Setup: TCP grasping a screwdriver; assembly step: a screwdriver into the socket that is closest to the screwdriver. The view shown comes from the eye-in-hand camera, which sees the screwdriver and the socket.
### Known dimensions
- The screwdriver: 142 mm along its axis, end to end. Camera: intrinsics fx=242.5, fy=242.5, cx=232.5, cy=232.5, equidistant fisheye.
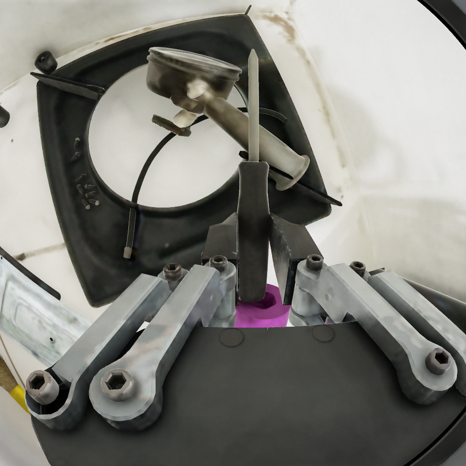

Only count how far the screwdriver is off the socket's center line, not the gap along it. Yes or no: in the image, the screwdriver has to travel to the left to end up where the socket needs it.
No
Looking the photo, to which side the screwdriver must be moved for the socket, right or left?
Right
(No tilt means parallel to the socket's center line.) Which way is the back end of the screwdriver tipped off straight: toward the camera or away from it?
The back end is tipped away from the camera.
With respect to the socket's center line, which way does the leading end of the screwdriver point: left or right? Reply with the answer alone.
Right
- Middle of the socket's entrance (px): (261, 299)
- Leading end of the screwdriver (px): (250, 297)
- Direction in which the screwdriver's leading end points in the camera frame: [0.00, 0.95, 0.31]
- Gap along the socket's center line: 1.2 mm
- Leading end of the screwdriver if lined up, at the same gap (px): (261, 297)
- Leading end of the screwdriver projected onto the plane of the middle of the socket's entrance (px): (250, 298)
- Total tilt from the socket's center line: 5 degrees
